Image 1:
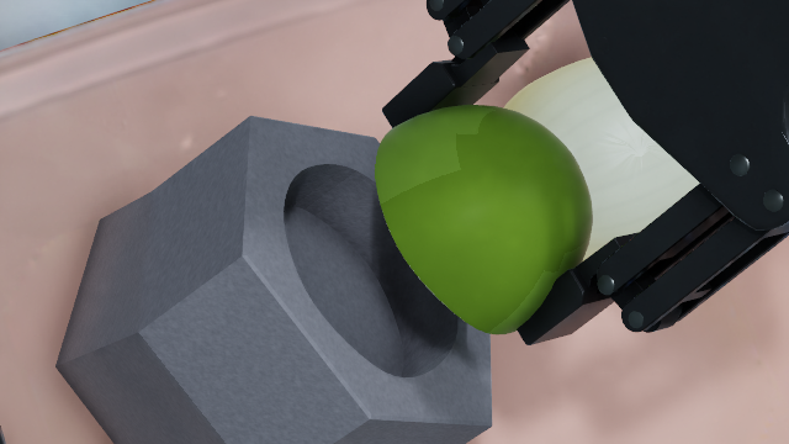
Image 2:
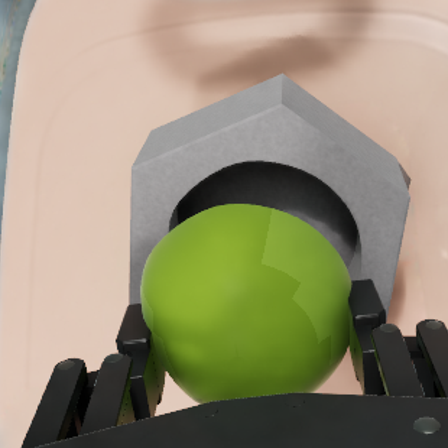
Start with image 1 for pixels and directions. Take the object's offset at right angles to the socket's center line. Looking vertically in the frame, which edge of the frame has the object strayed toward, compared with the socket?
The bottom edge
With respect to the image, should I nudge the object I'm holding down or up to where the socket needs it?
up
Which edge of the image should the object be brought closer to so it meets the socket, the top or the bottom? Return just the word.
top
